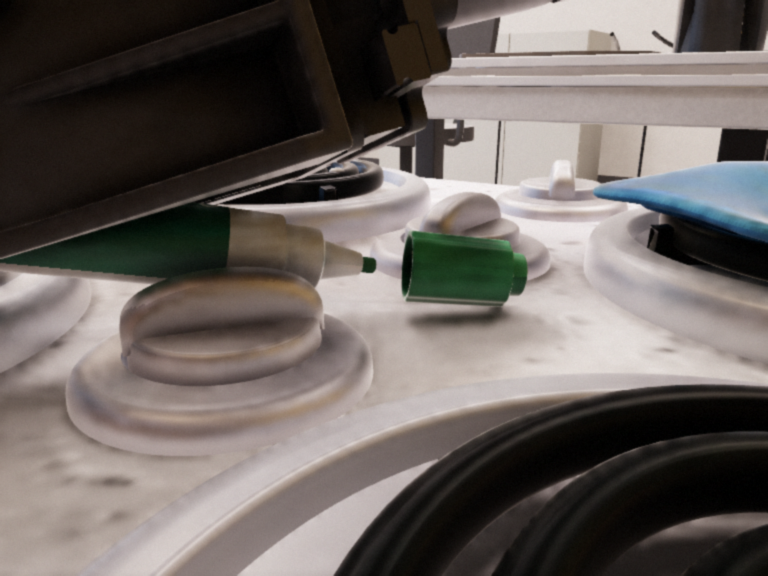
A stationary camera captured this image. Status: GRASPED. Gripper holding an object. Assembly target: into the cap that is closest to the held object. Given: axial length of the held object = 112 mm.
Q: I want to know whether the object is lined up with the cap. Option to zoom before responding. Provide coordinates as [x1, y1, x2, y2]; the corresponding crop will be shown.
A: [220, 190, 420, 390]
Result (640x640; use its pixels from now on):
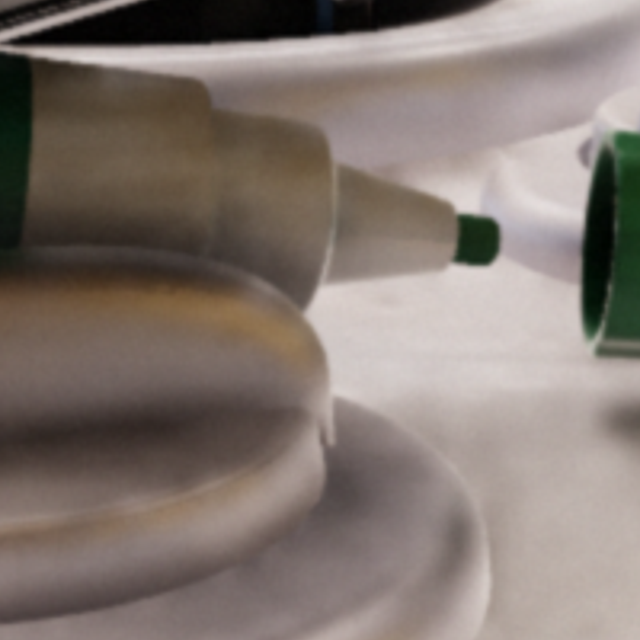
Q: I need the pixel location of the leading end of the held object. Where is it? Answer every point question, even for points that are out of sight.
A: (494, 242)
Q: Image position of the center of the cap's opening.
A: (597, 242)
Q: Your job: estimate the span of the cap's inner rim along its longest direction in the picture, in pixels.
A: 194 px
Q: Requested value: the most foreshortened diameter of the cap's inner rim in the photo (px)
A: 30 px
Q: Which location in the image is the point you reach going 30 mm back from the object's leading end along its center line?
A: (64, 194)
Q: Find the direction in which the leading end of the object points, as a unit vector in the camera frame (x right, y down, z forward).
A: [0.93, 0.09, 0.36]
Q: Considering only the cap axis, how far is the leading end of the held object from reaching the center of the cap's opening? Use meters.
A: 0.008 m
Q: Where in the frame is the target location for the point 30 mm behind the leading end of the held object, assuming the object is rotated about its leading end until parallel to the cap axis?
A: (61, 208)
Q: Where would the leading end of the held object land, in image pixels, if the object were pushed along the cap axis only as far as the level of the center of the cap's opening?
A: (603, 251)
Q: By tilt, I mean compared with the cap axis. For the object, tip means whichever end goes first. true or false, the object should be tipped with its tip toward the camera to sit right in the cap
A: true
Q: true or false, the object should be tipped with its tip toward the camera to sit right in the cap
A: true
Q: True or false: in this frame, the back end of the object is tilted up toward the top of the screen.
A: True
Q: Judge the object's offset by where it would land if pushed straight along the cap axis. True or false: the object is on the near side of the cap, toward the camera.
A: True
